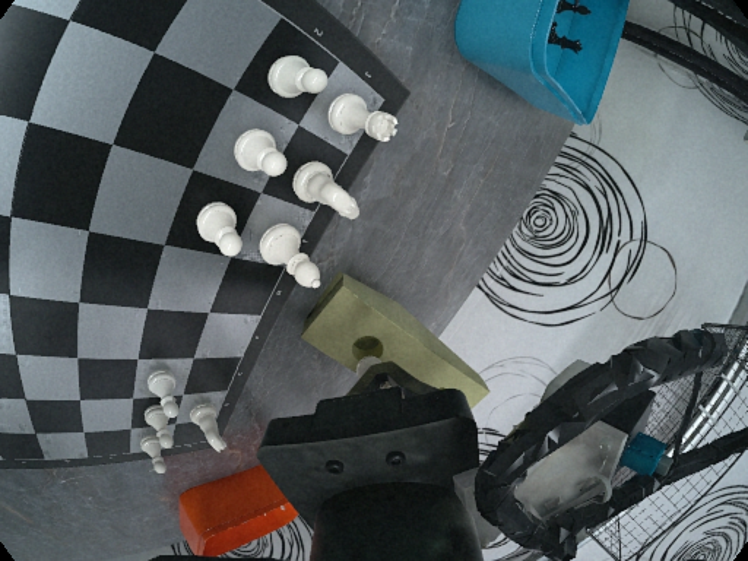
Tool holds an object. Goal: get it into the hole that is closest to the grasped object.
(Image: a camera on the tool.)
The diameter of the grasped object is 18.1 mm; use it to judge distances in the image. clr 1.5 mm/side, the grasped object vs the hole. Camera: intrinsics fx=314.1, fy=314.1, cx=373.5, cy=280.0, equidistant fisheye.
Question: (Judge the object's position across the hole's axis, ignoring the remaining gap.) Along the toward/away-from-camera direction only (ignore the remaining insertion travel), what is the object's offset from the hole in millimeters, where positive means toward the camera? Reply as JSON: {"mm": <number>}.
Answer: {"mm": -10}
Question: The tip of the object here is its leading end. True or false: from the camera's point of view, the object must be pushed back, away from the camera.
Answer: False
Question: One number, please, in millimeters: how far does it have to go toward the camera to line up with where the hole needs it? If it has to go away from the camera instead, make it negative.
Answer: +10 mm
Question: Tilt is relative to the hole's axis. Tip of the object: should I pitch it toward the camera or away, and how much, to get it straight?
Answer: Toward, 8°
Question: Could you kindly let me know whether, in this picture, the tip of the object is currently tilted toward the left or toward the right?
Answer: The tip is tilted toward the left.
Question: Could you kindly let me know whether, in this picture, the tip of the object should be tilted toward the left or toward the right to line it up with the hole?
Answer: The tip should be tilted toward the right.
